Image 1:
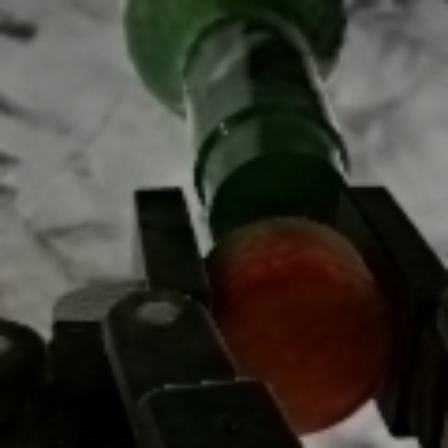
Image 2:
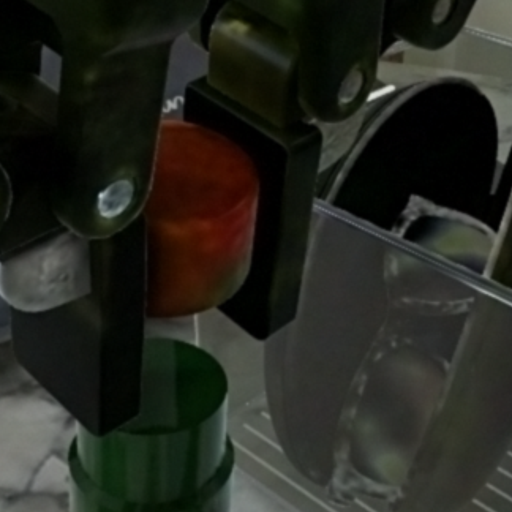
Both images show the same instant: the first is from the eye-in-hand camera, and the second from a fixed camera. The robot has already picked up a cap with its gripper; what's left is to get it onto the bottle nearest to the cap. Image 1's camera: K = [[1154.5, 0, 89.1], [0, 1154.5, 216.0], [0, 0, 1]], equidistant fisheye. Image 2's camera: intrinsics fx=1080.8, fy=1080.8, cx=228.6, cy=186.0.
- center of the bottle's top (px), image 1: [282, 217]
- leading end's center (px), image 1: [278, 302]
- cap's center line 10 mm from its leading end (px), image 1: [292, 336]
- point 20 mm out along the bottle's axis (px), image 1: [300, 291]
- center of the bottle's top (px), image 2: [151, 383]
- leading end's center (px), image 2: [159, 256]
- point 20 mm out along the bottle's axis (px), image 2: [150, 270]
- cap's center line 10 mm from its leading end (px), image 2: [161, 200]
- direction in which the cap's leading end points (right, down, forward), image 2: [-0.07, 0.80, 0.60]
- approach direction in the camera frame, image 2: [-0.03, 0.88, 0.48]
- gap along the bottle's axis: 20.3 mm
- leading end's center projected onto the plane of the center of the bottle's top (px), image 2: [160, 370]
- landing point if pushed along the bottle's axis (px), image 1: [262, 225]

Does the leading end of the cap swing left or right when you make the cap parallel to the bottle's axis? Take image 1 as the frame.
right

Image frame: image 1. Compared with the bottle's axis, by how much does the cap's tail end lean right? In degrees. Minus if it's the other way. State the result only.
6

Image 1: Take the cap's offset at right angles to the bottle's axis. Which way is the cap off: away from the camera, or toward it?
away

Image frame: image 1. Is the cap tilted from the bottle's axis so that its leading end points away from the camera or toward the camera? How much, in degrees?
6° away

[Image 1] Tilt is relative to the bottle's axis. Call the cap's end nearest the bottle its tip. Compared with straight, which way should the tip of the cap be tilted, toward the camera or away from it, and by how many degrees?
Toward the camera, 6°

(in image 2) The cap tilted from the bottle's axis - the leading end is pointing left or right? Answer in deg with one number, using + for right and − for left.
-2
